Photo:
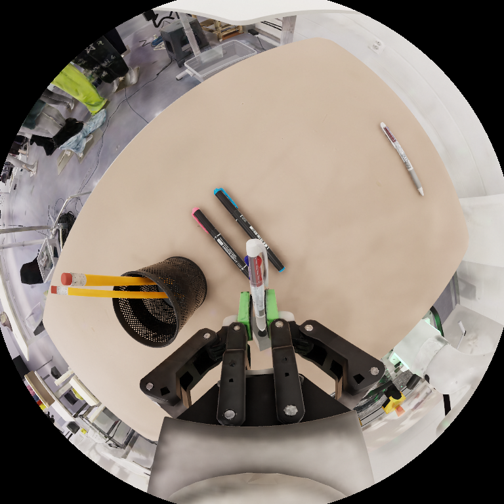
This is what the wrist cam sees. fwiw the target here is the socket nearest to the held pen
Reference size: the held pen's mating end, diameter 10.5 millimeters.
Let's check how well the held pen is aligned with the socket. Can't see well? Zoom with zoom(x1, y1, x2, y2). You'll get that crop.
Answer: zoom(210, 250, 310, 350)
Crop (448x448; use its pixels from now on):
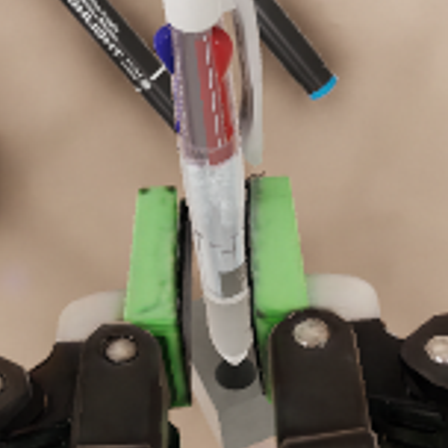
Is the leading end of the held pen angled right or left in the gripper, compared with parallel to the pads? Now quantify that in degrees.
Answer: 0°
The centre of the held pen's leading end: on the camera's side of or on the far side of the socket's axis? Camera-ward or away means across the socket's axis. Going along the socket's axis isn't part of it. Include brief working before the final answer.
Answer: Leading end at (235, 359), socket at (235, 373)
Gap along the axis ≈ 2.3 mm
Pushed straight in, it lands at (236, 363)
Its miss has a component of 9.3 px away from the camera
Scale that way ≈ 2.95 px/mm
Offset = 9.3 / 2.95 = 3.2 mm
=> far side
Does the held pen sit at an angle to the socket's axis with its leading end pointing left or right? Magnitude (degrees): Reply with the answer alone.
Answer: 0°
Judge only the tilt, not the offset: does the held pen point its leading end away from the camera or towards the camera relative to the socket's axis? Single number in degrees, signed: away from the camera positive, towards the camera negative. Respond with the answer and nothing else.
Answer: 15
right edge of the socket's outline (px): (256, 370)
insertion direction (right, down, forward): [0.12, 0.86, 0.50]
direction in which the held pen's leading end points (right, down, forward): [0.09, 0.70, 0.71]
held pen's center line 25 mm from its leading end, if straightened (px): (227, 302)
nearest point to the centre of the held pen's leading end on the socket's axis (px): (234, 368)
